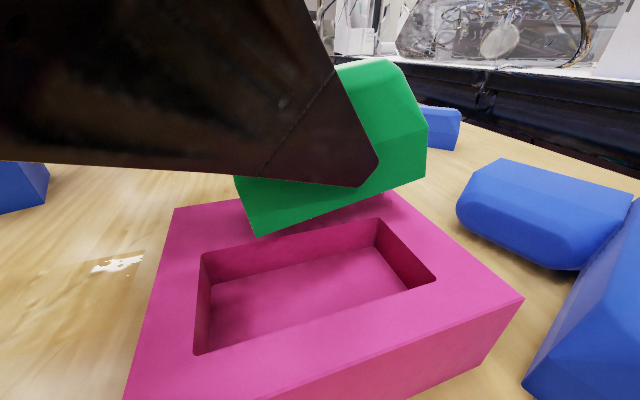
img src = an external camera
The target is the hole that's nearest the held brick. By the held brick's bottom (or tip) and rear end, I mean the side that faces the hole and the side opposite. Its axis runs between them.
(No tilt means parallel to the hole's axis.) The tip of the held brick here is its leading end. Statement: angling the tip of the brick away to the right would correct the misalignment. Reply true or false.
false

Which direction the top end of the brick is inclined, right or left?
It is inclined to the left.

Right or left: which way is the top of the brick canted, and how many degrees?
Left, 10 degrees

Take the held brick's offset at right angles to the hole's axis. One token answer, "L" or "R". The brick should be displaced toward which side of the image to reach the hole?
L

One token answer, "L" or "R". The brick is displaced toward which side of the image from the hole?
R

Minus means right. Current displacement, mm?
-5.4 mm

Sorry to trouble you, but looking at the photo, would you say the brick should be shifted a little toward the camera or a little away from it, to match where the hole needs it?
toward

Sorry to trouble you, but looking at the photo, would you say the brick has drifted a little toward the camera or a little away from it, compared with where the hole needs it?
away
